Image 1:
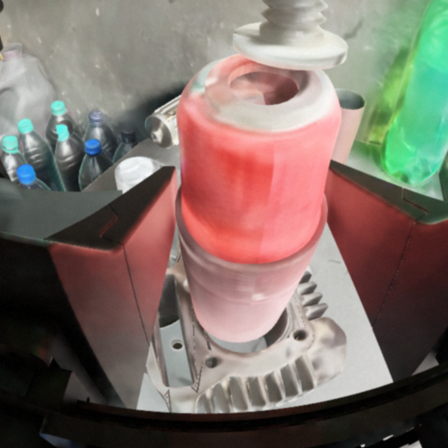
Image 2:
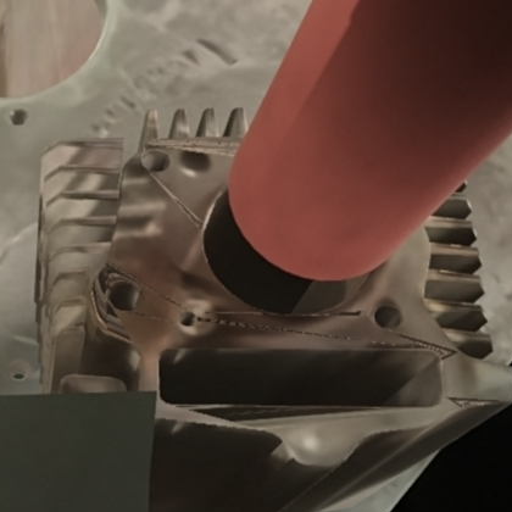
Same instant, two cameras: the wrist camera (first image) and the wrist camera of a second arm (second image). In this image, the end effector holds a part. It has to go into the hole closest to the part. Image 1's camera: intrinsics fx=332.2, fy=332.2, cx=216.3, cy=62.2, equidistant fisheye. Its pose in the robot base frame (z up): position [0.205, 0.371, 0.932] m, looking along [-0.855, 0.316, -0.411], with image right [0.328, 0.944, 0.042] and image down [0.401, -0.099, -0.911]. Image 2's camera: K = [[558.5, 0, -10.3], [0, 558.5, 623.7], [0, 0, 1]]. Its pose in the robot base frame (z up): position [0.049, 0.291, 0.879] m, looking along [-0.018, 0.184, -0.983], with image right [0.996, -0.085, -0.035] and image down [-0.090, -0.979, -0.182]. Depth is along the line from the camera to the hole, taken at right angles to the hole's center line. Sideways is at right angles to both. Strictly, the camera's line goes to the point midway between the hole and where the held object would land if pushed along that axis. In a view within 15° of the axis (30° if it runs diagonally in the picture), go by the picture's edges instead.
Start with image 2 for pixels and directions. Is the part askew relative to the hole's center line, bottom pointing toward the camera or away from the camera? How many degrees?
Away, 1°
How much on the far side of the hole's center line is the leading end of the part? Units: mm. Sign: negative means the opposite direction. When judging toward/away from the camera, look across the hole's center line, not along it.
-6
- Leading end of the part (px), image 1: [237, 302]
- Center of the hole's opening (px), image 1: [245, 315]
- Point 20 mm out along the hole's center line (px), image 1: [249, 302]
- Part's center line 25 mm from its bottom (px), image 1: [240, 286]
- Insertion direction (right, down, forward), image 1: [-0.04, 0.91, 0.41]
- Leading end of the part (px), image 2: [319, 194]
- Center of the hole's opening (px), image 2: [289, 238]
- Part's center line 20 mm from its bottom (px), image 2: [379, 112]
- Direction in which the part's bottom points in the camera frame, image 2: [-0.05, 0.12, 0.99]
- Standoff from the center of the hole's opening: 18 mm
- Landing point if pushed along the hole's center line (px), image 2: [284, 255]
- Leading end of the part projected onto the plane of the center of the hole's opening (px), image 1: [235, 314]
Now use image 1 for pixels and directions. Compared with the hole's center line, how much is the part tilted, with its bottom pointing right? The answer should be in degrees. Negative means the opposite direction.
1
